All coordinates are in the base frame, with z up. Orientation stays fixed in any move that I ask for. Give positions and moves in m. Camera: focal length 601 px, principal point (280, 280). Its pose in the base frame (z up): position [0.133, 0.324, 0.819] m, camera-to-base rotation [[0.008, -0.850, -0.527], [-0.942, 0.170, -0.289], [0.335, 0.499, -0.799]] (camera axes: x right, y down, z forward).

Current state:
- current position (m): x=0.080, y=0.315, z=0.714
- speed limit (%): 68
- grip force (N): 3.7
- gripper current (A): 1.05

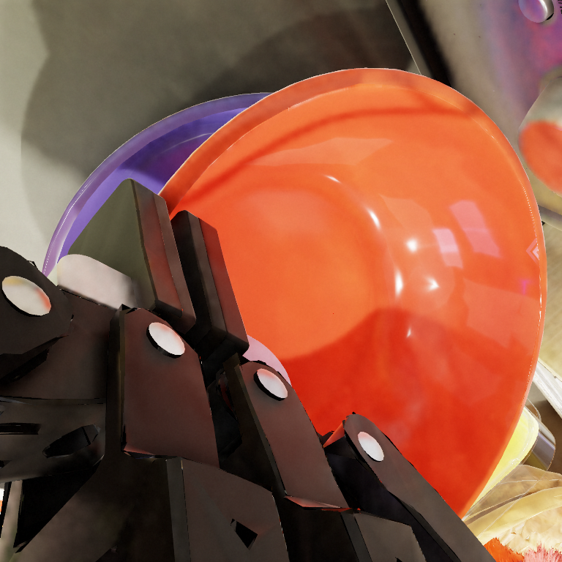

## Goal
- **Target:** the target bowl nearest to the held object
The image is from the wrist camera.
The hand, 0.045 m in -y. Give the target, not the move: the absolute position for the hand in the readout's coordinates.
x=0.080, y=0.270, z=0.714
